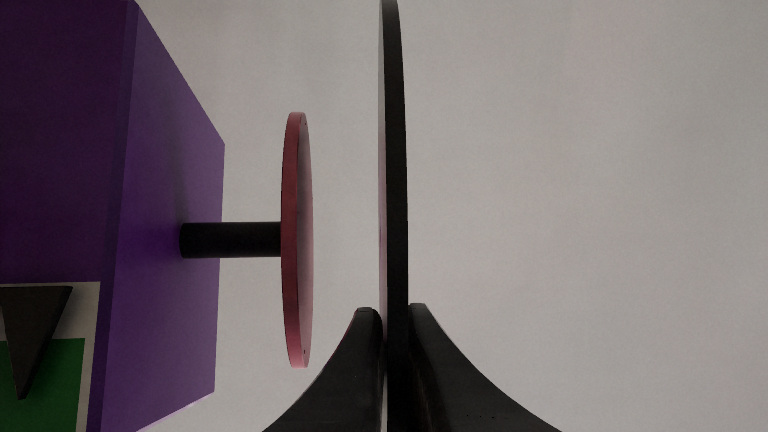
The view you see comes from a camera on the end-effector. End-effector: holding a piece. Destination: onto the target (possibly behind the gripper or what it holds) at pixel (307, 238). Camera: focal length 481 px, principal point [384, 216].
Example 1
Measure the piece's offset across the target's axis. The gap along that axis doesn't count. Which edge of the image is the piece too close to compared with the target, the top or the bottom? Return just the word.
top

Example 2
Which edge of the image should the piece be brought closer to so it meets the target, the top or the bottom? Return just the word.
bottom

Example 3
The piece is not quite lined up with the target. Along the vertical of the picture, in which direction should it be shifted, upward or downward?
Downward

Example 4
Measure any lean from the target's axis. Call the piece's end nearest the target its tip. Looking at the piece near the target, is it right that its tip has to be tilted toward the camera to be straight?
Yes

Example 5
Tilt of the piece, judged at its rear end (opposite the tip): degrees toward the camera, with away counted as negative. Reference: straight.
4°
